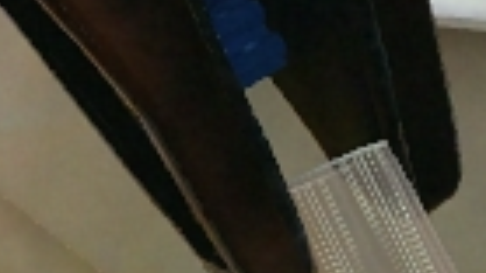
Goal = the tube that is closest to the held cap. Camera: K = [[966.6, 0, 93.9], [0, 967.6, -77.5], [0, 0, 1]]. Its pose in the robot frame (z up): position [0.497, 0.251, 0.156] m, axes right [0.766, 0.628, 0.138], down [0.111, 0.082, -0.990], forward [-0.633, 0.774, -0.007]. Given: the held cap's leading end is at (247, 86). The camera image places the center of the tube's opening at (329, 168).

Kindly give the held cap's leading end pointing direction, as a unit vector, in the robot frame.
[0.60, 0.24, -0.76]
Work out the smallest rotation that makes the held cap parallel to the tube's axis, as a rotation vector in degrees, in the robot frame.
[-11, 0, -9]
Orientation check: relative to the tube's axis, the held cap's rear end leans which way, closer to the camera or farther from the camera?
closer
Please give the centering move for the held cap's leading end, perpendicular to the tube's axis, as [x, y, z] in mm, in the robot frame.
[3.3, -0.2, 2.6]
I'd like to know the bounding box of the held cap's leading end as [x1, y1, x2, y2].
[201, 58, 294, 114]
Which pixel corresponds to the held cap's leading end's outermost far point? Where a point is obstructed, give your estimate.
(246, 85)
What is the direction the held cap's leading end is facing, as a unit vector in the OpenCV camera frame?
[0.51, 0.84, -0.19]
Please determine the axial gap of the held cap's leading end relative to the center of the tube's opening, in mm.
10.6 mm
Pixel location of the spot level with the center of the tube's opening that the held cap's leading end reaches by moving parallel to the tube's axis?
(295, 186)
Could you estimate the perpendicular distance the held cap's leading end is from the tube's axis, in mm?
4.2 mm
